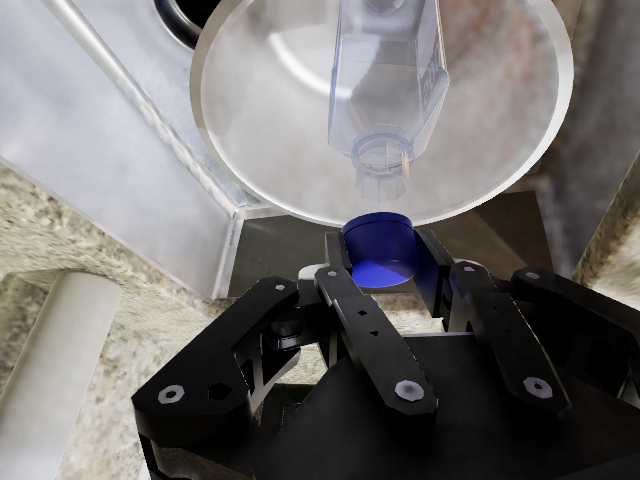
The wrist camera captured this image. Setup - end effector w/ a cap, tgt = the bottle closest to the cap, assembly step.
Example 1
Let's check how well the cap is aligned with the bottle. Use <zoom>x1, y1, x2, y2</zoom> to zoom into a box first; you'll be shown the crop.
<zoom>270, 90, 460, 280</zoom>
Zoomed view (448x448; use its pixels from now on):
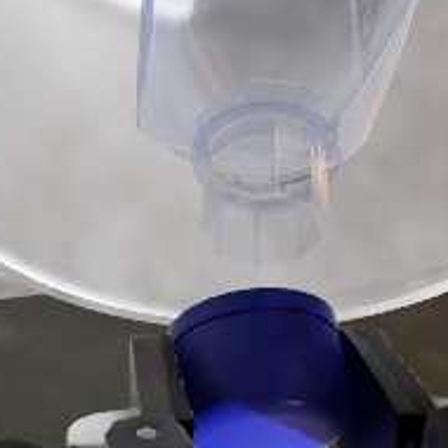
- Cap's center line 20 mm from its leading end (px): [263, 430]
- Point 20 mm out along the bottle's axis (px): [264, 315]
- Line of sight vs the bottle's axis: 52°
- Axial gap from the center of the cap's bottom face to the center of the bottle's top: 26.0 mm
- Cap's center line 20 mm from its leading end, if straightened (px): [249, 427]
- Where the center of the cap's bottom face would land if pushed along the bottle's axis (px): [251, 222]

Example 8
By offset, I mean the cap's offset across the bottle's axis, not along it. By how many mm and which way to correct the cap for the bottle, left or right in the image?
2.7 mm right

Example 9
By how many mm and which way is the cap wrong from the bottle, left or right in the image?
2.7 mm left

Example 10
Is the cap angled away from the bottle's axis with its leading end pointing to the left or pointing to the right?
Left

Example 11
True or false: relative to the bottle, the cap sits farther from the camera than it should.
False

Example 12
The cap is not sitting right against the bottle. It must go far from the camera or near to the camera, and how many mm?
Far from the camera, by 3.7 mm.

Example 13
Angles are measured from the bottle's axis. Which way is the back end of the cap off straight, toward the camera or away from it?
Away from the camera, by 4°.

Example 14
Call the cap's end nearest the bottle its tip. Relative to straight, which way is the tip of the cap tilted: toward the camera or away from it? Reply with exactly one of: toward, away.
toward
